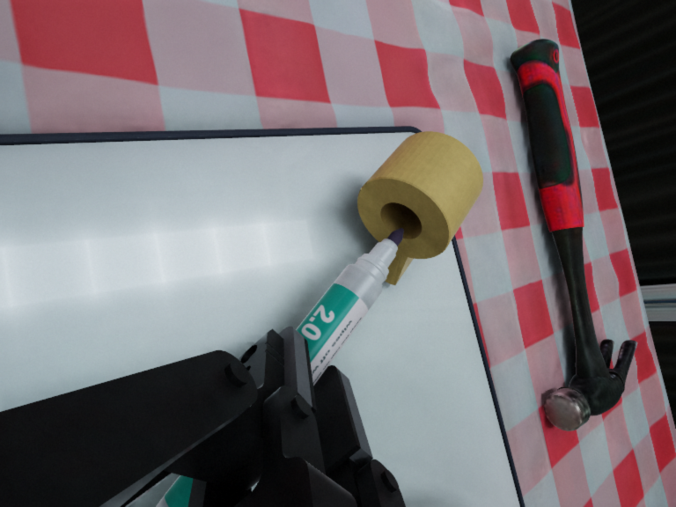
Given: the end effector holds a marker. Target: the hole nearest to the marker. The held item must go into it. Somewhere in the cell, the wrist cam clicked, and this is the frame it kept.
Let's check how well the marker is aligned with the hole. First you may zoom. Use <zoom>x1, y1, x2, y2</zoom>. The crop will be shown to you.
<zoom>270, 170, 480, 380</zoom>
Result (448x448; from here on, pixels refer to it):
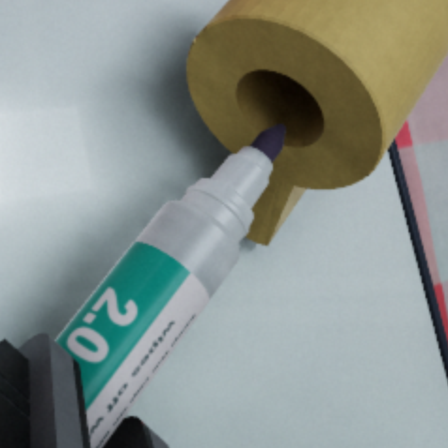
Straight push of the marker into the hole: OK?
Not yet. Tilt the marker's tail end 9° closer to the camera, pivoting on its leading end. Move the marker 2.4 mm left. Then slide it straight in.
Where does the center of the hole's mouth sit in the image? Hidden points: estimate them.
(278, 109)
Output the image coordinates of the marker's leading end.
(282, 125)
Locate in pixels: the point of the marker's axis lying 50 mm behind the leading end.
(120, 337)
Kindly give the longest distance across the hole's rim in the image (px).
99 px
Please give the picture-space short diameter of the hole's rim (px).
63 px
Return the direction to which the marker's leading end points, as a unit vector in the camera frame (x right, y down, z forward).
[0.59, -0.72, 0.36]
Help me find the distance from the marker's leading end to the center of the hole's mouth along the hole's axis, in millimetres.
2.4 mm
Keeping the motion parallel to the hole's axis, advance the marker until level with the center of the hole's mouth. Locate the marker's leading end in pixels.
(288, 117)
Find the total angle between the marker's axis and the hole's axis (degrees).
9°
